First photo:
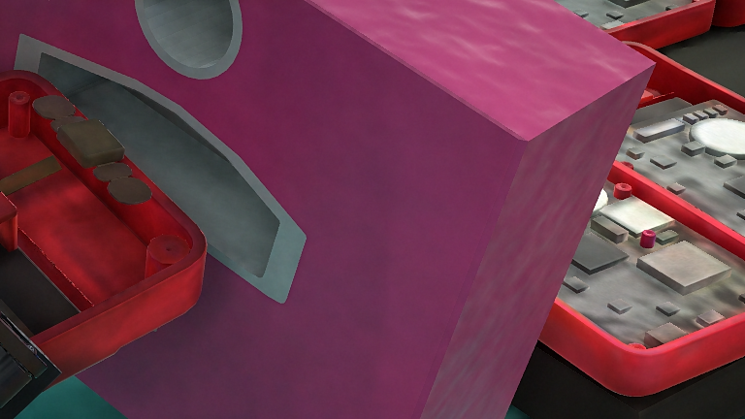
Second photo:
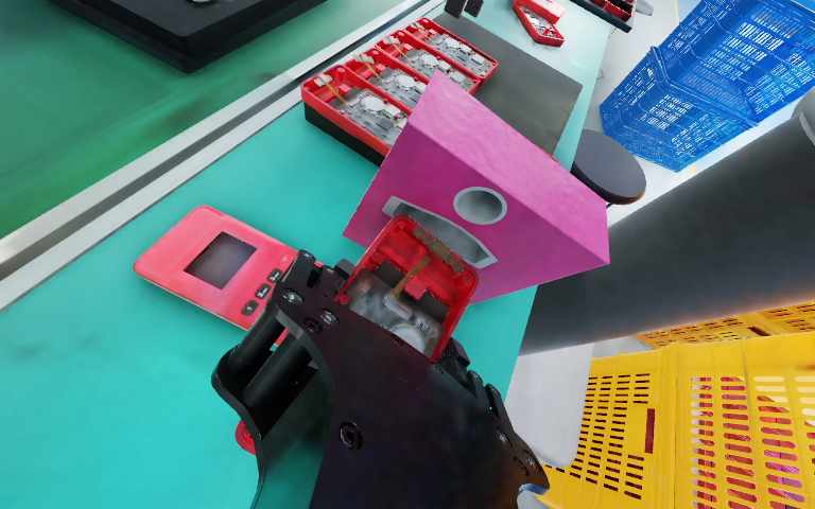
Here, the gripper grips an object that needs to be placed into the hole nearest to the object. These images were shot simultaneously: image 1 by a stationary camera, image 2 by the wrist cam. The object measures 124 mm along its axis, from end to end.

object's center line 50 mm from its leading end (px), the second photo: (392, 319)
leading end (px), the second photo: (439, 245)
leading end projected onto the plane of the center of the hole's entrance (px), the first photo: (152, 152)
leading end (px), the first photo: (120, 167)
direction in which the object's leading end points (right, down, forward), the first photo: [0.74, -0.39, 0.55]
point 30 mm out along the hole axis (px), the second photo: (429, 276)
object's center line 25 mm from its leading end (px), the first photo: (8, 218)
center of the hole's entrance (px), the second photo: (443, 233)
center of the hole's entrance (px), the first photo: (153, 150)
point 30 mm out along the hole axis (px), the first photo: (41, 204)
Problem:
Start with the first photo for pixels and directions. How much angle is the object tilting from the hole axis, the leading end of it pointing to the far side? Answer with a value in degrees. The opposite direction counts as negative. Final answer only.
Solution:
-14
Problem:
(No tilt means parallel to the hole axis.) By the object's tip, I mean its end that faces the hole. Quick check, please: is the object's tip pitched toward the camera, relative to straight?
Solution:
Yes
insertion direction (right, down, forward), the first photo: [0.59, -0.35, 0.73]
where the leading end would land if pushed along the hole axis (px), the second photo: (443, 233)
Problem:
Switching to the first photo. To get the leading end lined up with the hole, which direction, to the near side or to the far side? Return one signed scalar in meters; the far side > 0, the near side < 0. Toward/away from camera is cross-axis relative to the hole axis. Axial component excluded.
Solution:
-0.0004
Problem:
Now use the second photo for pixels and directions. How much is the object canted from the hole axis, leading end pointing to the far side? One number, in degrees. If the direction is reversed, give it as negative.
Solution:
-6
